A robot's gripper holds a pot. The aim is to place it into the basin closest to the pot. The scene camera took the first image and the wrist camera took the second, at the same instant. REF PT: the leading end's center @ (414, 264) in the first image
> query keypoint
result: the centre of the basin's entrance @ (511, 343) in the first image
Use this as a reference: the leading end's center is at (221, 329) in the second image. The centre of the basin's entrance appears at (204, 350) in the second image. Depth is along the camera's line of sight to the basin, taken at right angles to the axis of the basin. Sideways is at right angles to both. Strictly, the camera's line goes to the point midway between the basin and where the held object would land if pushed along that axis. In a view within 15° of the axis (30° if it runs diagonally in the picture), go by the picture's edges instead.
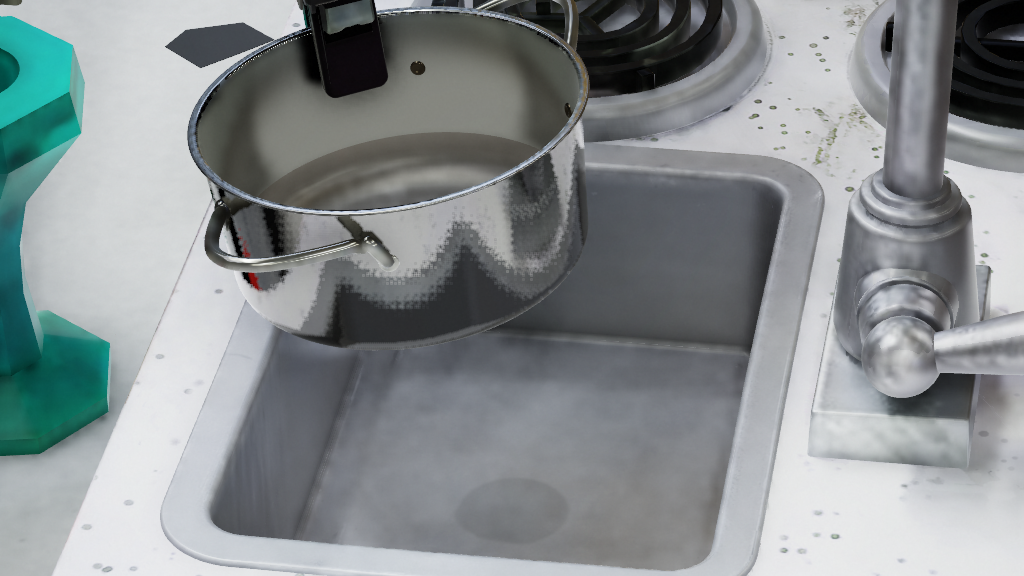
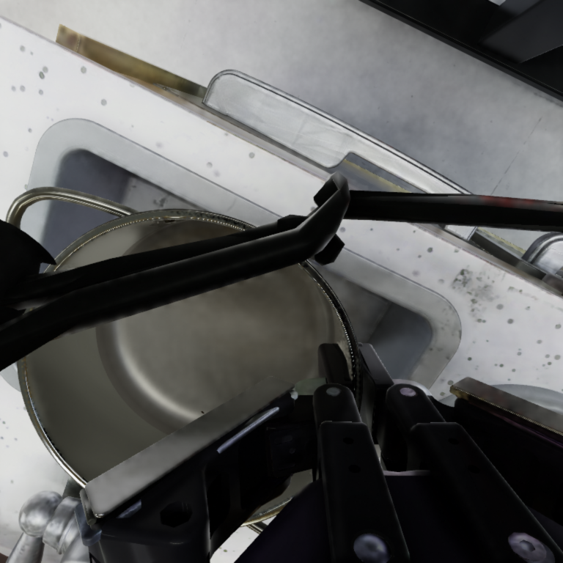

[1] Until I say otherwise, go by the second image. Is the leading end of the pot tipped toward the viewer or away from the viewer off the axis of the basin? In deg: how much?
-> 6° away
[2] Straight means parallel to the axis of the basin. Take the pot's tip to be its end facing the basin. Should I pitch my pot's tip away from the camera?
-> No.
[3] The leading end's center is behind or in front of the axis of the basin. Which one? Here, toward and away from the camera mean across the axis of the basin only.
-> in front
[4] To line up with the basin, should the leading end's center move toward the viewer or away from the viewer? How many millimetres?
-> 32.8 mm away
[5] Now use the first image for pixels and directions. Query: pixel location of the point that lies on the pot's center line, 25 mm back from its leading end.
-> (403, 200)
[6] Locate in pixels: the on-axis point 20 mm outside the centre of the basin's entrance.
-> (509, 293)
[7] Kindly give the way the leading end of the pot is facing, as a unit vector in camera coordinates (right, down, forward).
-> [0.13, 0.83, 0.54]
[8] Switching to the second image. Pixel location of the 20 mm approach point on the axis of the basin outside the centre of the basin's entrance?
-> (193, 367)
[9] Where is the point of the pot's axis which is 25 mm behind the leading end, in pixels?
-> (208, 348)
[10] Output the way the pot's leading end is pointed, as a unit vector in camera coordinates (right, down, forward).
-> [0.08, -0.24, 0.97]
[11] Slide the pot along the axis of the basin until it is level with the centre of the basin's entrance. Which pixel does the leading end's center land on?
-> (232, 310)
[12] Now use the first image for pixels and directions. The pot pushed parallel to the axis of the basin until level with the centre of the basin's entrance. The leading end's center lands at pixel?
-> (417, 327)
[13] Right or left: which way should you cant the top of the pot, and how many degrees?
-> Right, 6 degrees
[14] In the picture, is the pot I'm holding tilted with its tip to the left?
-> No
